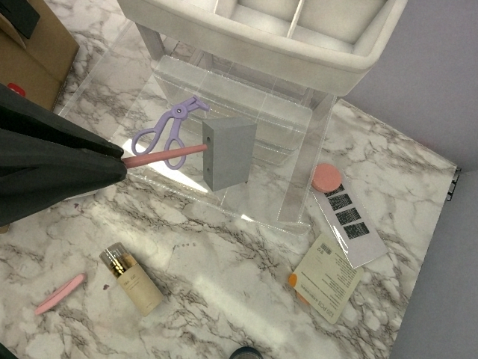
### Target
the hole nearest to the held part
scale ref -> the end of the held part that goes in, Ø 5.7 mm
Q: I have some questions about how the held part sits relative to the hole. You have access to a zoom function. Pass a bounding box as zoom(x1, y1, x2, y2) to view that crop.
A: zoom(160, 90, 260, 190)
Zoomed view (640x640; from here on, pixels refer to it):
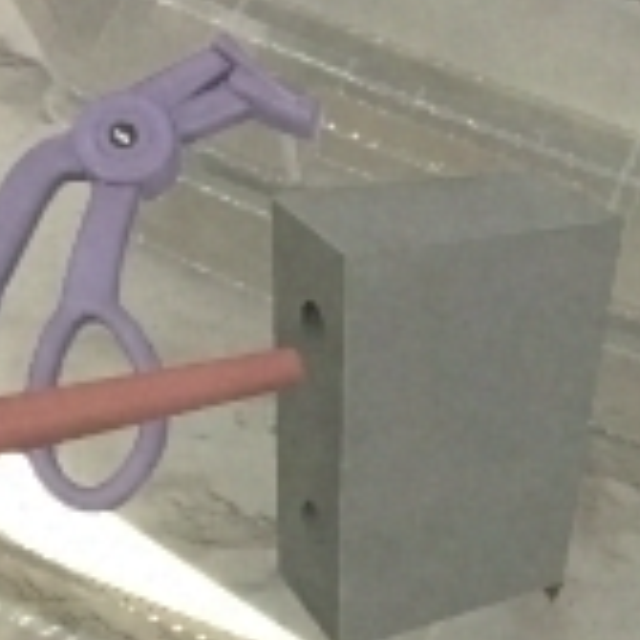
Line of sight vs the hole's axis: 67°
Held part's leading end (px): (298, 365)
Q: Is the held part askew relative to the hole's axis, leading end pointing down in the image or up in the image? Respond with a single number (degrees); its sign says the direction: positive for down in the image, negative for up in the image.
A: -1
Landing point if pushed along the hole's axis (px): (339, 358)
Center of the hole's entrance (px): (313, 327)
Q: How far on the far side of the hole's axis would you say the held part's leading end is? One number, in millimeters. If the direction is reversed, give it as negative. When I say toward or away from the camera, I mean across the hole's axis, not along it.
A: -6
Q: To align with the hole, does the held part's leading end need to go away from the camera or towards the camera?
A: Away
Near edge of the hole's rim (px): (324, 325)
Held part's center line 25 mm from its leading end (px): (83, 409)
